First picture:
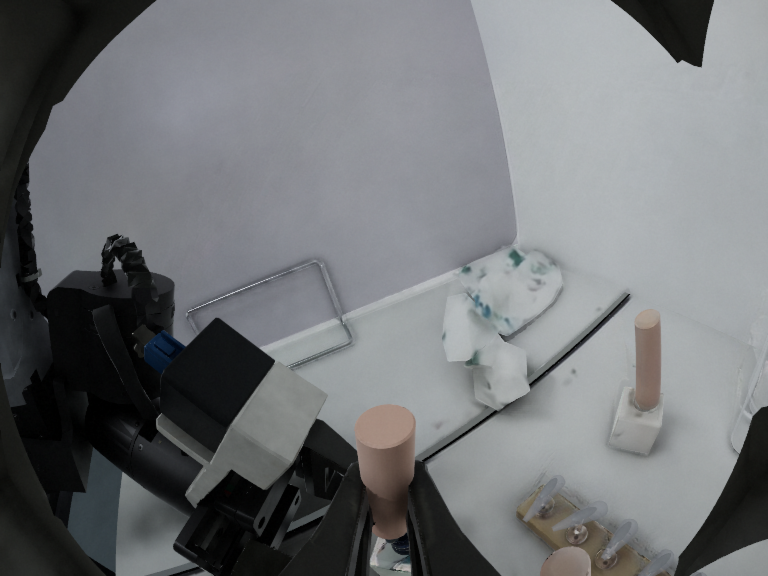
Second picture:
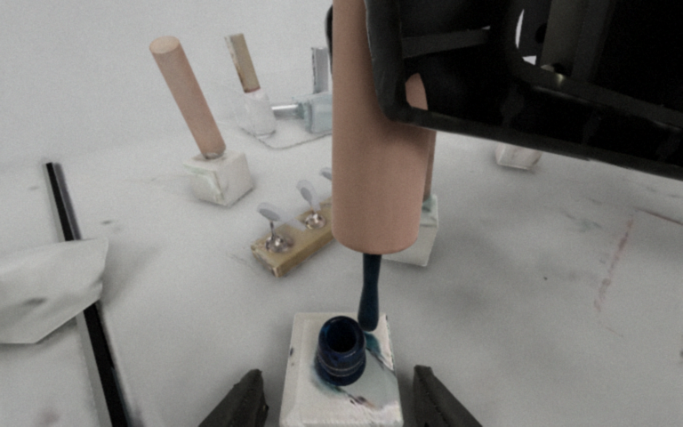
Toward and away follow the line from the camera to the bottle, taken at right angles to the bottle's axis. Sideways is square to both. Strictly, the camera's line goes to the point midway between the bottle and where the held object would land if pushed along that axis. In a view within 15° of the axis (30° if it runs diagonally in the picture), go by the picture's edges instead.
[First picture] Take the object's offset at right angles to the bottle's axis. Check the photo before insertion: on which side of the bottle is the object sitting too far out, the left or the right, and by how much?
The left, 5.0 mm
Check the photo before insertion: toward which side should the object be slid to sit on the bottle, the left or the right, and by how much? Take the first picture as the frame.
The right, 5.0 mm
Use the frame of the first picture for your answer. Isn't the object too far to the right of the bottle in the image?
No
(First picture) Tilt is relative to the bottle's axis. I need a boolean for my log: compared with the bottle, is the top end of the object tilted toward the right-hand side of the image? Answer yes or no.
yes
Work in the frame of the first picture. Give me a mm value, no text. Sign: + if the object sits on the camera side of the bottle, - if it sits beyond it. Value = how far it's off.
3.3
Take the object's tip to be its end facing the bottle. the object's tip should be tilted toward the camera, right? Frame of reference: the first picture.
yes
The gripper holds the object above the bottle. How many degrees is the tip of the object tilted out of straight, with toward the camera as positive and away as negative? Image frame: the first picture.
-9°
